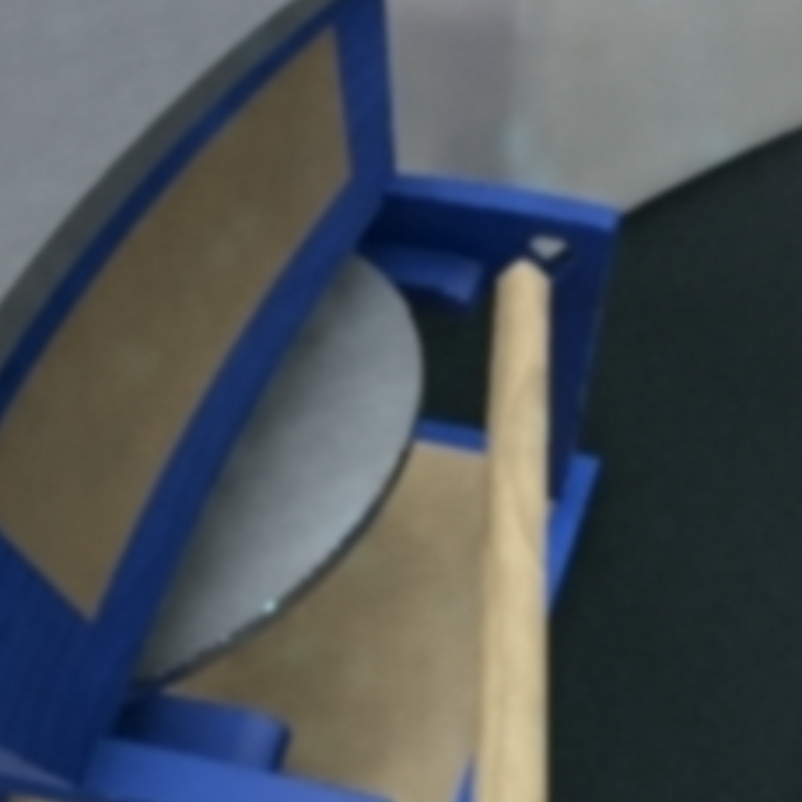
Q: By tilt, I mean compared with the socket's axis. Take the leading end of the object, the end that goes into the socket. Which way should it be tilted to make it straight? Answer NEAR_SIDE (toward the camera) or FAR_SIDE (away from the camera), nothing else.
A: NEAR_SIDE
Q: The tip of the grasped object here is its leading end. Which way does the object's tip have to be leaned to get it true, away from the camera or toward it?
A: Toward
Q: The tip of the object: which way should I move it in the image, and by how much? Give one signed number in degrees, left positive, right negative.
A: -12°
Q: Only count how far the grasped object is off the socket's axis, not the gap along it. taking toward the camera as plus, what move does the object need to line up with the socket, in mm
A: -9 mm
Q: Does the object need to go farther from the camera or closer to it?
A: Farther from the camera, by 9 mm.
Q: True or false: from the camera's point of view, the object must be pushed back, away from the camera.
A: True
